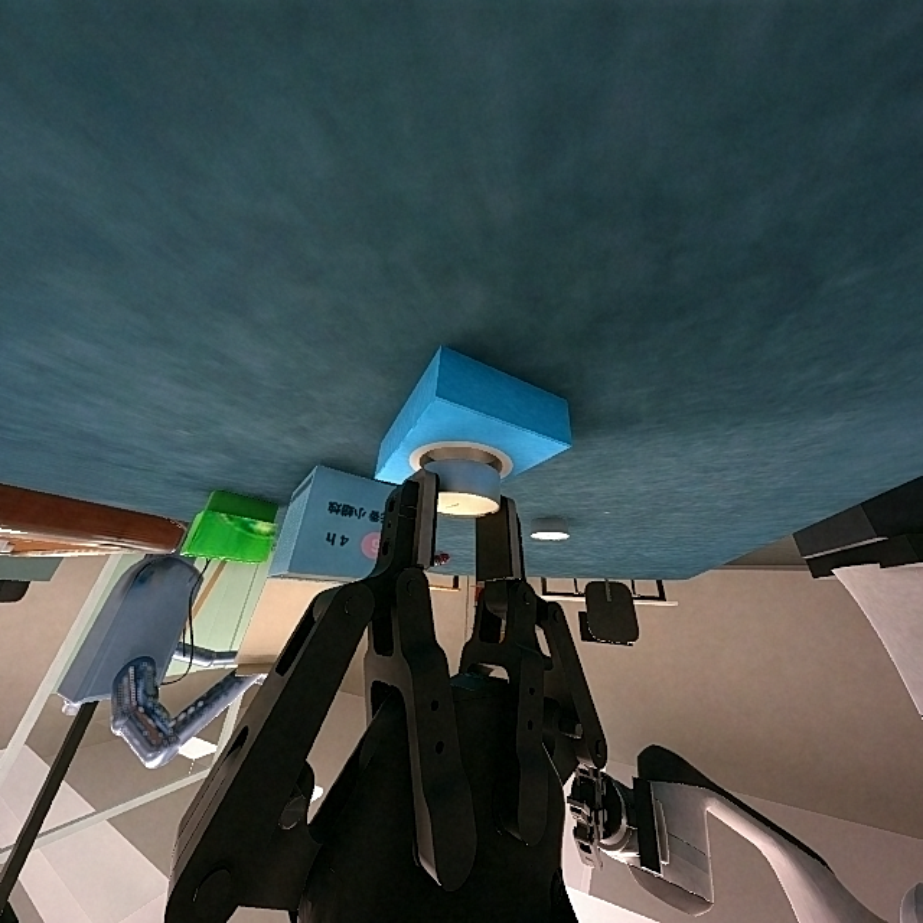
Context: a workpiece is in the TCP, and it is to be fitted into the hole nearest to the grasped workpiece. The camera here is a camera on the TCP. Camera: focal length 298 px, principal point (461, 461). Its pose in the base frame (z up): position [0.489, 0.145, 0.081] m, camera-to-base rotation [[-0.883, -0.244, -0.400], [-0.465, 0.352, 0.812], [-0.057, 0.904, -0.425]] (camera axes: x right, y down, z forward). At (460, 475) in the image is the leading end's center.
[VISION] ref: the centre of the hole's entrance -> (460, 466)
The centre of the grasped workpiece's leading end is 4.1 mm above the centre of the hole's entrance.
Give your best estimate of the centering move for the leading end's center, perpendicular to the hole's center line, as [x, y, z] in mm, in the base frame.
[0.8, -1.7, 0.0]
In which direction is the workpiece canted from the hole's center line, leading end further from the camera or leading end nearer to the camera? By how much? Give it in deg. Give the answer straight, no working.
0 deg
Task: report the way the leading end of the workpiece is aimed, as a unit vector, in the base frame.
[0.00, 0.00, -1.00]
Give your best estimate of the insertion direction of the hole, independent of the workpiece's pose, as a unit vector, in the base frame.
[0.00, 0.00, -1.00]
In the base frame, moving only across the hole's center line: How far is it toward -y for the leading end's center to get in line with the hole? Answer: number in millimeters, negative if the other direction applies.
1.7
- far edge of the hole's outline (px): (459, 481)
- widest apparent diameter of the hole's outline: 84 px
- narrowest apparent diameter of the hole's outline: 35 px
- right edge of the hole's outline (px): (502, 468)
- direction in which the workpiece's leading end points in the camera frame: [0.06, -0.90, 0.42]
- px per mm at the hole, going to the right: 2.1
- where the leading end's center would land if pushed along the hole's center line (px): (460, 467)
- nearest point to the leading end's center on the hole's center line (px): (460, 474)
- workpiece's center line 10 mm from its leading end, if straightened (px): (458, 495)
